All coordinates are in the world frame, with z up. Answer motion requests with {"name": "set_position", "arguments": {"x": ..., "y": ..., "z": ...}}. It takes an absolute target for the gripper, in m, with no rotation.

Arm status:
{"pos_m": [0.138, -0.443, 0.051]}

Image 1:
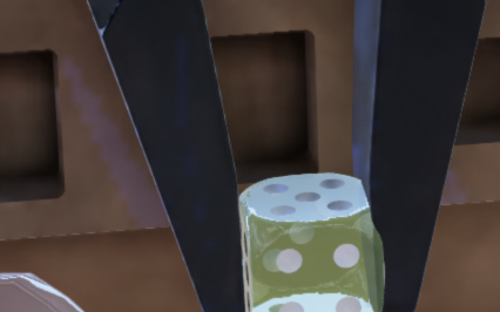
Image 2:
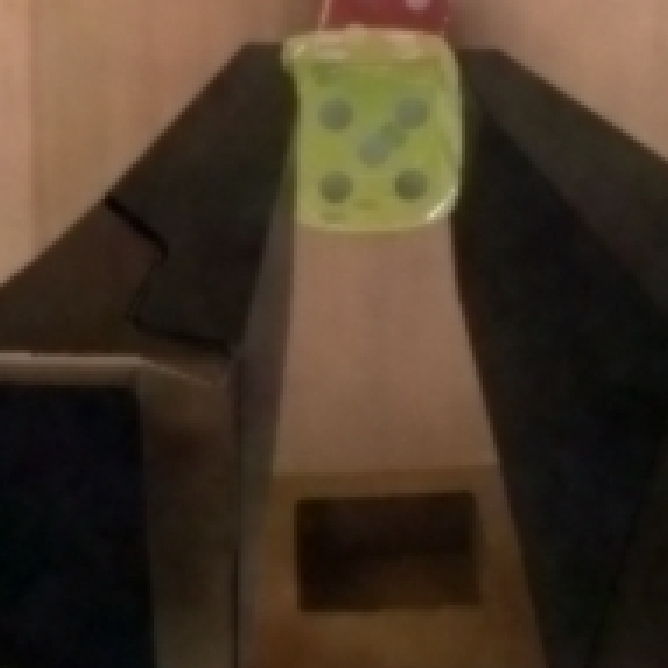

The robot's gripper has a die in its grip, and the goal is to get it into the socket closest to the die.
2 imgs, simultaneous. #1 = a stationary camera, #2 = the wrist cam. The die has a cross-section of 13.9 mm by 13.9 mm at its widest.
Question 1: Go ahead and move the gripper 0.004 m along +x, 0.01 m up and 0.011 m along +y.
{"name": "set_position", "arguments": {"x": 0.142, "y": -0.432, "z": 0.061}}
